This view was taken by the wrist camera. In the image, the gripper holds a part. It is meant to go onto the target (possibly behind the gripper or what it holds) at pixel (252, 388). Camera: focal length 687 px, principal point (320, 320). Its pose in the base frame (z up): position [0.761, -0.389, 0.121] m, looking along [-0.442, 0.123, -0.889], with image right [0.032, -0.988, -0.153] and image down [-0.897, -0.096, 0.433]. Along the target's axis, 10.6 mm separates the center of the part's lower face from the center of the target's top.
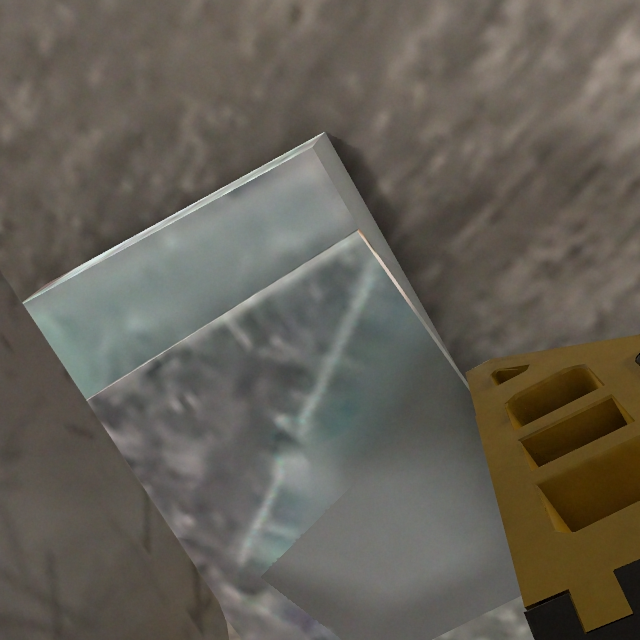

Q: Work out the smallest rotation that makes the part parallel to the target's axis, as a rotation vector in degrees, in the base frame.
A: [0, -8, 0]

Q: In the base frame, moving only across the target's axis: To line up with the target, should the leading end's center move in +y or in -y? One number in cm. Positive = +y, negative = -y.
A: 1.71

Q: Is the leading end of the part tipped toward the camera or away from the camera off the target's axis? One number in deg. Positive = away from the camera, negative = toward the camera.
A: 8

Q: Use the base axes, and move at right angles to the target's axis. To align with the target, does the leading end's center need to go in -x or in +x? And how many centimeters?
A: +x, 1.23 cm
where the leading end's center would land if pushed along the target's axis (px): (338, 452)
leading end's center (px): (331, 487)
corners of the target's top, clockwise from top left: (10, 311), (309, 137), (497, 466), (212, 566)
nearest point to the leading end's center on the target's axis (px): (238, 420)

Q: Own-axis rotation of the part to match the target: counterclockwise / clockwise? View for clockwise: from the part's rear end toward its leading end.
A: clockwise

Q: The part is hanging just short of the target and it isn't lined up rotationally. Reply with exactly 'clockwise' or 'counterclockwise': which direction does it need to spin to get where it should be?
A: clockwise

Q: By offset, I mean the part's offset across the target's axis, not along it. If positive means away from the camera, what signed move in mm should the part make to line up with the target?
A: -7.8 mm

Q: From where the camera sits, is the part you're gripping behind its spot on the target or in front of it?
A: Behind

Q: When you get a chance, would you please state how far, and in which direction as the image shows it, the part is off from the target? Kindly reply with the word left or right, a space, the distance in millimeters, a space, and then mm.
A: right 19.5 mm
